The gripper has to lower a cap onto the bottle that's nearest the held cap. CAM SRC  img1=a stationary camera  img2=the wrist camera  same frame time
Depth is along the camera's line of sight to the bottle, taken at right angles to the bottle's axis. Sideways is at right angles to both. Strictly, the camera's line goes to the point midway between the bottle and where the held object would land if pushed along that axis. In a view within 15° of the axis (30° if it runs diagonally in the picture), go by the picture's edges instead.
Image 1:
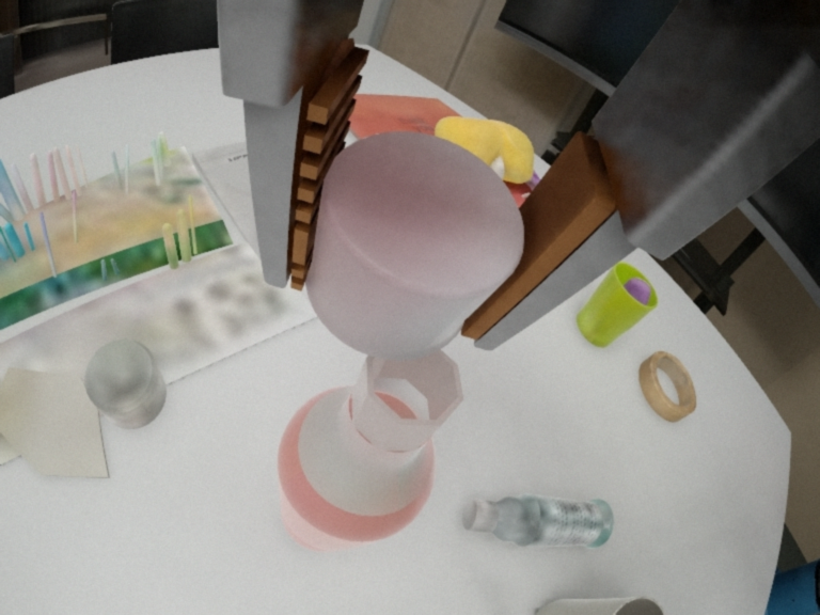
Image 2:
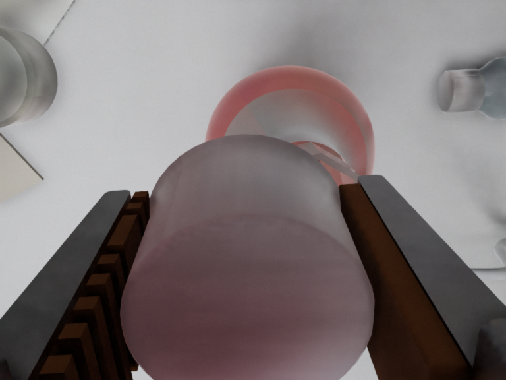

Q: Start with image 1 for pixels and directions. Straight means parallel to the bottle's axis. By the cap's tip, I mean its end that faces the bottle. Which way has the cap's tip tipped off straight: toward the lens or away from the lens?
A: Away from the lens, by 12°.
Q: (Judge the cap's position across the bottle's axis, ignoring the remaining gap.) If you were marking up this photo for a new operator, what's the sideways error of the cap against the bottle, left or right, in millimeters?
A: Left, 13.9 mm
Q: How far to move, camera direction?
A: 0.8 mm toward the camera.
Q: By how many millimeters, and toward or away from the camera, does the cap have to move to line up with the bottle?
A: 0.8 mm toward the camera.
